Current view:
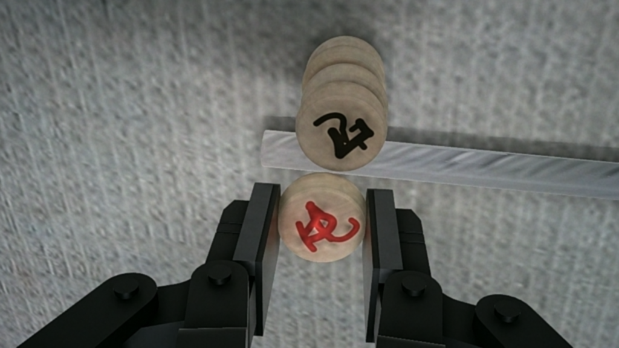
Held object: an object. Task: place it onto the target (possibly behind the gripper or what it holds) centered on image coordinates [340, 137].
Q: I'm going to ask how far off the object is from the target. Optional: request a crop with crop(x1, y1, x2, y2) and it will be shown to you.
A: crop(150, 60, 420, 330)
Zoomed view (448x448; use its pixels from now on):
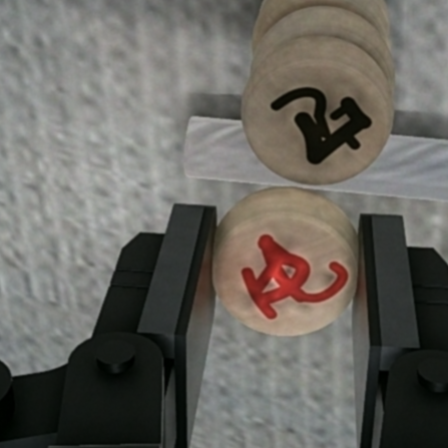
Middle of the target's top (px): (316, 128)
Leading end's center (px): (286, 243)
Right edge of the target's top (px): (388, 133)
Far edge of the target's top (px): (311, 188)
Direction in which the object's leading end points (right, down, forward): [0.06, -0.47, 0.88]
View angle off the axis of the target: 30°
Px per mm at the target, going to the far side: 5.4
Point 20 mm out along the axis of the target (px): (312, 196)
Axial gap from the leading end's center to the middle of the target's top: 4 mm
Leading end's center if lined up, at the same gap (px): (315, 140)
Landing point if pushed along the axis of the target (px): (288, 231)
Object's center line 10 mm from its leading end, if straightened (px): (283, 280)

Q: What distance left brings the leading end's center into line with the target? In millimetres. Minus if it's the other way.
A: -3

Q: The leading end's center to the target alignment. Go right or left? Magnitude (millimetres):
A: 3 mm right

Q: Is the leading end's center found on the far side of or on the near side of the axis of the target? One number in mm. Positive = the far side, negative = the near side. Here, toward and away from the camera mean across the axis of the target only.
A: 21

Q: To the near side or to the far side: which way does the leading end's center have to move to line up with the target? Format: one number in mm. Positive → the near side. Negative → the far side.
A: 21

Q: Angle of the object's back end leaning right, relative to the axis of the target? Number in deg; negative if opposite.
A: 0

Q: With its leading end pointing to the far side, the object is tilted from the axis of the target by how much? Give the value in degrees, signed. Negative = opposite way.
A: 5
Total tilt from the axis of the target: 5°
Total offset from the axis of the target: 21 mm
